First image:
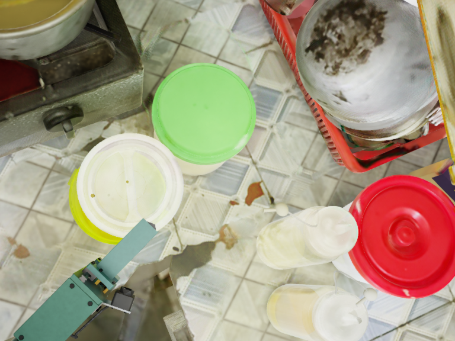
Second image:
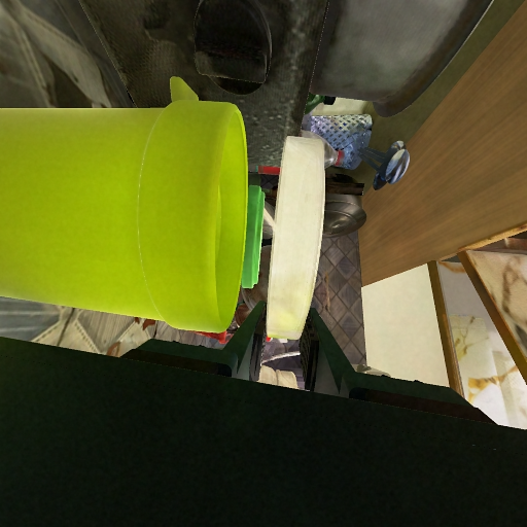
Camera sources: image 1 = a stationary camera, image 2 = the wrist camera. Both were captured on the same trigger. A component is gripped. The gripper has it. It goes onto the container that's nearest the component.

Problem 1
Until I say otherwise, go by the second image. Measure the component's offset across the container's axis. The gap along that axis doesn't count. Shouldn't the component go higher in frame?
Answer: Yes

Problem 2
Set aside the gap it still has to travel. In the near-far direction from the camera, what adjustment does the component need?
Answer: Move it nearer the camera.

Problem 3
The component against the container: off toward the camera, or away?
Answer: away

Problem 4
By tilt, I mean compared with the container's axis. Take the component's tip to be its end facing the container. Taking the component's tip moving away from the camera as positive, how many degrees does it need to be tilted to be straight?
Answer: -6°

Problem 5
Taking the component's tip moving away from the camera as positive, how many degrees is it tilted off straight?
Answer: 6°

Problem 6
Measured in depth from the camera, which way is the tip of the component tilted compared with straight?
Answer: Away from the camera
